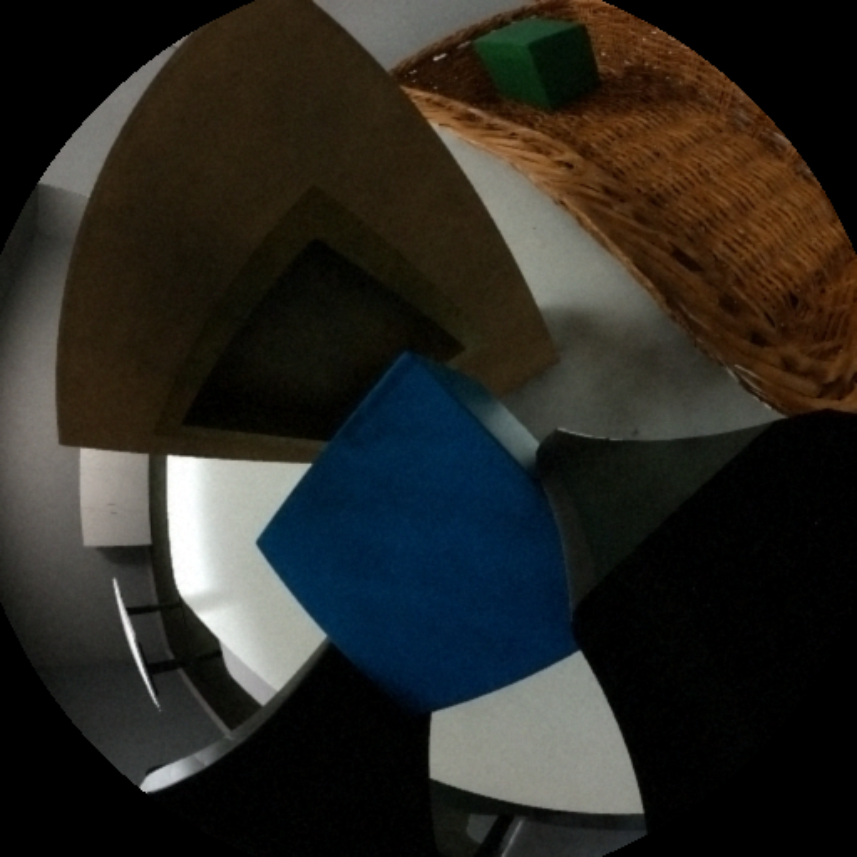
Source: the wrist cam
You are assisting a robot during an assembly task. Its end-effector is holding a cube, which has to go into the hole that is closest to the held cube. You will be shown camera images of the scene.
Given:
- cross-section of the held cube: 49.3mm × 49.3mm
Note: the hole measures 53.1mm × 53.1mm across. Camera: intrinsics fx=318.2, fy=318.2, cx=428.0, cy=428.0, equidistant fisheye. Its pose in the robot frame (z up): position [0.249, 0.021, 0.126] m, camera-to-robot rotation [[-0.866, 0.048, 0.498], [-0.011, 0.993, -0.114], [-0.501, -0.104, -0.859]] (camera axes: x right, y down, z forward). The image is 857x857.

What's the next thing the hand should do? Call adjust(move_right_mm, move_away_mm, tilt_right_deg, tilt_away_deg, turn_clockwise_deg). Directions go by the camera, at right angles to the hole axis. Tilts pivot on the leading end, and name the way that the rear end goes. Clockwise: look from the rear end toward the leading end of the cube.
adjust(-6.4, -5.7, -19, -3, -3)
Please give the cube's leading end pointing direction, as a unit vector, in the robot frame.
[0.64, -0.73, 0.24]
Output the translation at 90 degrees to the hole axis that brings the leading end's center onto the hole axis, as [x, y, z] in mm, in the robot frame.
[1.4, 0.7, 8.4]
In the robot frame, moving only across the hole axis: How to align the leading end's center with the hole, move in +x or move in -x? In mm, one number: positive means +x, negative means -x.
1
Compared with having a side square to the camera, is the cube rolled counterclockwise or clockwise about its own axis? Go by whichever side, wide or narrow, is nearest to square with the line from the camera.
Counterclockwise
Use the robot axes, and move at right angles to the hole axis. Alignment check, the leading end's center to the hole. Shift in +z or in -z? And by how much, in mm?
8 mm +z
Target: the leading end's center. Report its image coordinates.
(379, 449)
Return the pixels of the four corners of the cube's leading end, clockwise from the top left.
(405, 347), (477, 379), (370, 490), (252, 542)
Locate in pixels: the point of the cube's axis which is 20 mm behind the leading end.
(439, 517)
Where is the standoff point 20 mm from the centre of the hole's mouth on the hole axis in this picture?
(351, 458)
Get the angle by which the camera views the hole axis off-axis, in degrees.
56
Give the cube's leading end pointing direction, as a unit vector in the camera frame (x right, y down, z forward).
[-0.66, -0.72, 0.20]
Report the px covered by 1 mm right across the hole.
4.3
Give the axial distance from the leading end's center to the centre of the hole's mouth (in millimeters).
18
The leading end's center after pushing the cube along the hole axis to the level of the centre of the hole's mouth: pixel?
(355, 383)
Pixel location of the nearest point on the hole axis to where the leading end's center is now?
(349, 451)
